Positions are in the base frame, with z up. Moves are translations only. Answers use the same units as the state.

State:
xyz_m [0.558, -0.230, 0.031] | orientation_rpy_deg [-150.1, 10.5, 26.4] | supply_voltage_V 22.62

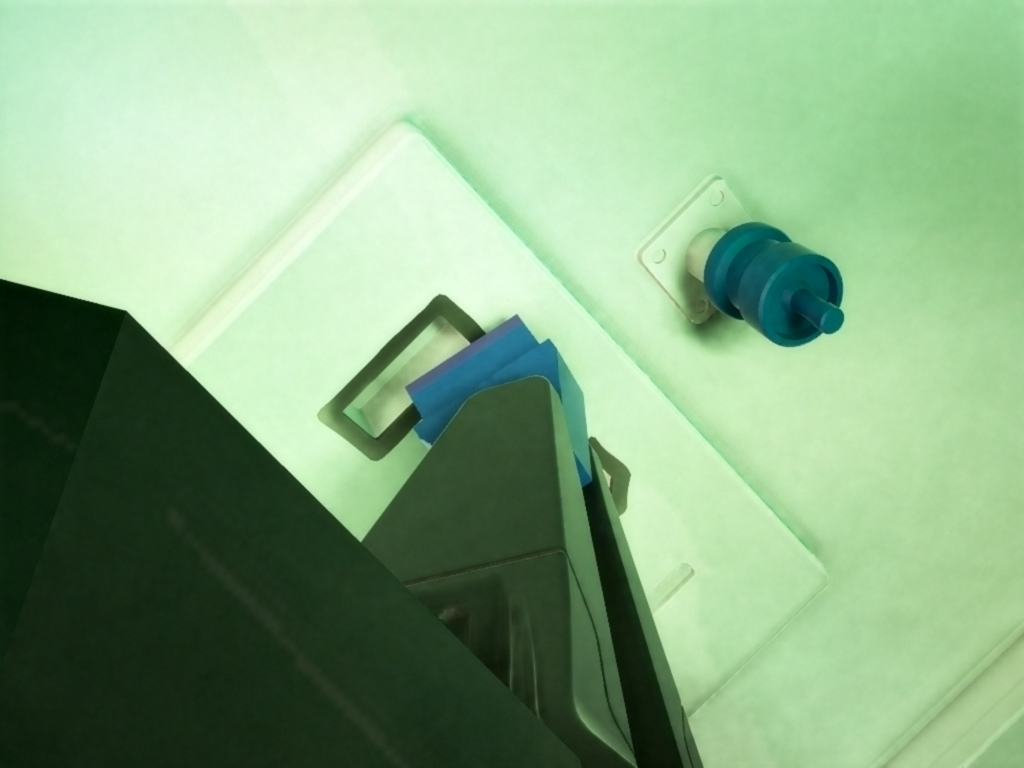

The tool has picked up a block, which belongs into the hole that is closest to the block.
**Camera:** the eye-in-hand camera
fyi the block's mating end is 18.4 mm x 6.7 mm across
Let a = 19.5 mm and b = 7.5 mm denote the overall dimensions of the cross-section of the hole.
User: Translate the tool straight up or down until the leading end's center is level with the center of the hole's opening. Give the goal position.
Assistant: [0.558, -0.230, 0.027]
